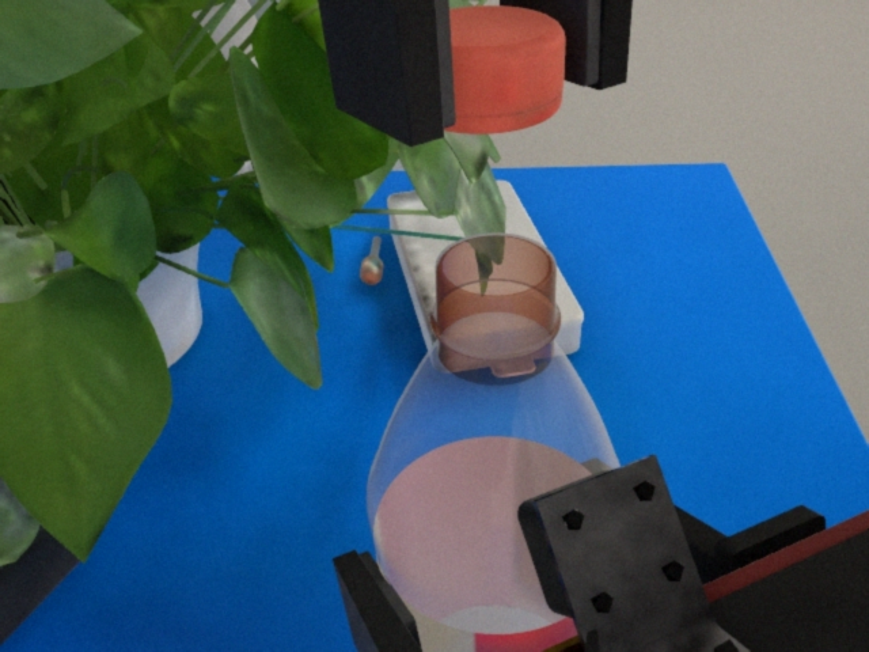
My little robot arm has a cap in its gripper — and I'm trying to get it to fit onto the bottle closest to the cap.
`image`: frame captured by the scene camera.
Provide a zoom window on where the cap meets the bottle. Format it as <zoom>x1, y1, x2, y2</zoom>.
<zoom>270, 0, 760, 490</zoom>
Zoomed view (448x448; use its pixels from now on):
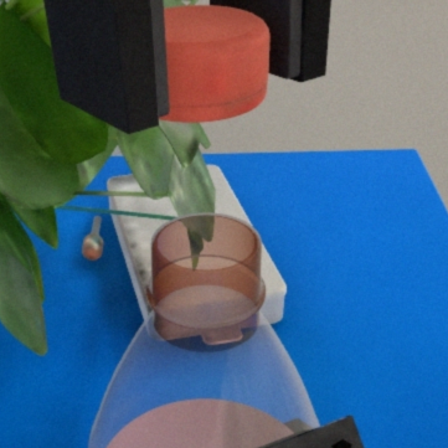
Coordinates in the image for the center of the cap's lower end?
(195, 95)
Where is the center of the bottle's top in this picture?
(206, 241)
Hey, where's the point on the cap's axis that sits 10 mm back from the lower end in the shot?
(194, 47)
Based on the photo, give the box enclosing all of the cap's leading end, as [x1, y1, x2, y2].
[125, 70, 266, 123]
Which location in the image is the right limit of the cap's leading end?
(266, 93)
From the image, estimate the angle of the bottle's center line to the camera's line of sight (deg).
57°
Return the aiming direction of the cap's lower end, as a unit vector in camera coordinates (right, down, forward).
[0.05, 0.82, 0.57]
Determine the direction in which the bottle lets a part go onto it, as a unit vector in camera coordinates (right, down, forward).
[0.03, 0.79, 0.61]
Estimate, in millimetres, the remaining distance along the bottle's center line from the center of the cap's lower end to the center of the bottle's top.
33.1 mm
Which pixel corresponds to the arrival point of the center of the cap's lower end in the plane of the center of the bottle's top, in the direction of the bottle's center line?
(195, 228)
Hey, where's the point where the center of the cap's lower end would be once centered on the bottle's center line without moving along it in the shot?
(207, 105)
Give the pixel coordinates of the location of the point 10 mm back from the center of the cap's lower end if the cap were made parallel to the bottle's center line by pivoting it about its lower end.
(195, 48)
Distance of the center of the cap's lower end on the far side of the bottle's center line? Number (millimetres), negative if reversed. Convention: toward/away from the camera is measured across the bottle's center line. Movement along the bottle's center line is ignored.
+5.2
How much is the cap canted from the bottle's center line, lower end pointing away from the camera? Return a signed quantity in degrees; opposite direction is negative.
-2
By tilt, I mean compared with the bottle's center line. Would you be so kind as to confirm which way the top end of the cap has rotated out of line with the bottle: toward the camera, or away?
Away
